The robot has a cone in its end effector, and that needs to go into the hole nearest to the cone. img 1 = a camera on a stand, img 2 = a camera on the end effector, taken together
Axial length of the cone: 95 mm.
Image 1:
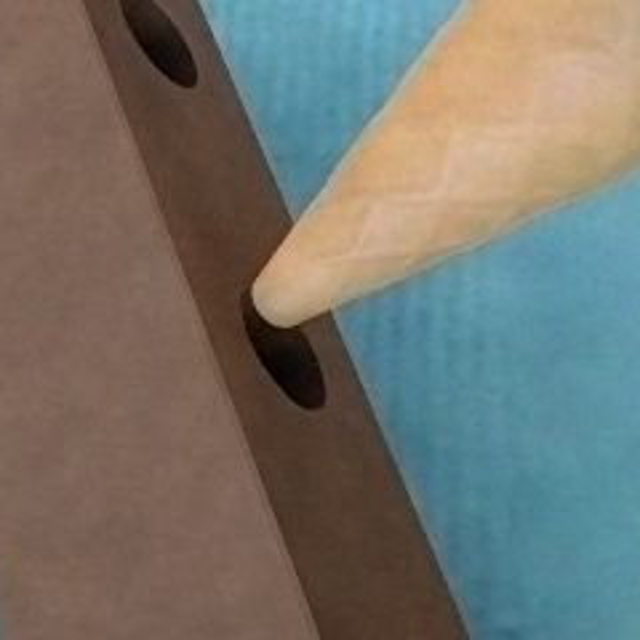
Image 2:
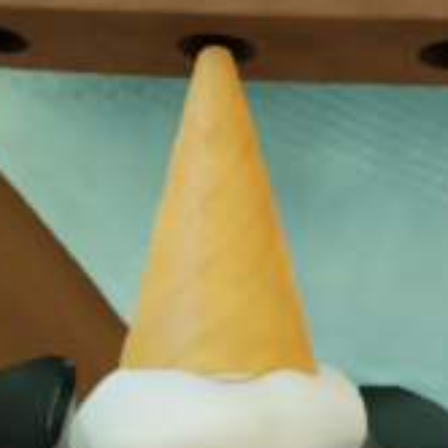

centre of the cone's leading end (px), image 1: (261, 312)
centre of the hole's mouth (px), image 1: (283, 347)
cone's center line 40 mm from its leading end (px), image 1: (580, 55)
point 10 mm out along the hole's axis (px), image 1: (362, 299)
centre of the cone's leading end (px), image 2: (215, 47)
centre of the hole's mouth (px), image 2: (216, 49)
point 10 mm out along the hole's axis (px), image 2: (211, 104)
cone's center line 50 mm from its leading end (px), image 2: (218, 358)
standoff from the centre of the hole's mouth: 3 mm
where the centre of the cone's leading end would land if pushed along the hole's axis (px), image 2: (216, 33)
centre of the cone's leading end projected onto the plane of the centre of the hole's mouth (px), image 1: (241, 325)
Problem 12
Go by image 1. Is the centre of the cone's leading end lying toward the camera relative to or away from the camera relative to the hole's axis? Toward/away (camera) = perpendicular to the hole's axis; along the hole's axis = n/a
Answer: toward
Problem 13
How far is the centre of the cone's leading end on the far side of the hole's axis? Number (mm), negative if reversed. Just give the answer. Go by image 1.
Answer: -6
